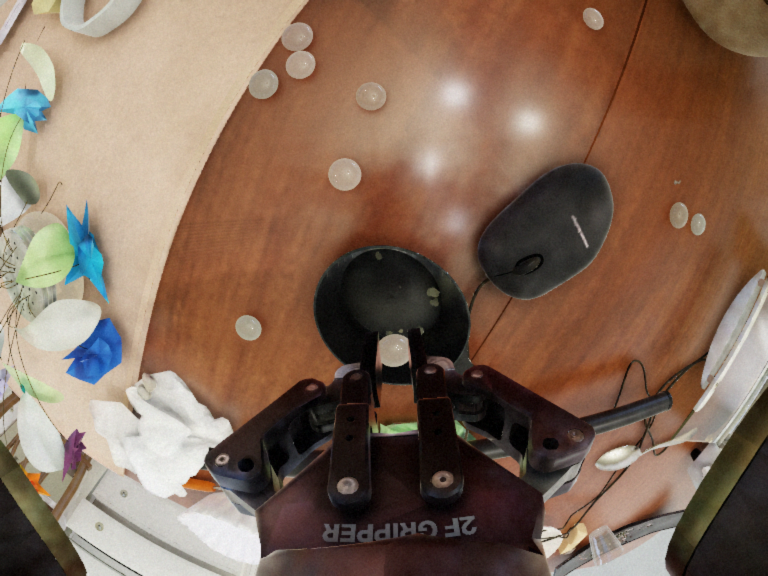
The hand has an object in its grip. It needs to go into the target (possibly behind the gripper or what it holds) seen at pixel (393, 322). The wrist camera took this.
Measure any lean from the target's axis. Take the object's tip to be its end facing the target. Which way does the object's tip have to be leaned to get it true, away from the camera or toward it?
Away

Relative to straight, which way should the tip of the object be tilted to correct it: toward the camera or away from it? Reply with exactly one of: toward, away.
away

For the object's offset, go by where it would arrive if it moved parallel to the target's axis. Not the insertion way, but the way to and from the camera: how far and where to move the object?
10.0 mm closer to the camera

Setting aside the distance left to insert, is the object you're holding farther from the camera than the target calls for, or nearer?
Farther

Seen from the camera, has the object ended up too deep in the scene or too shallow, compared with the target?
Too deep
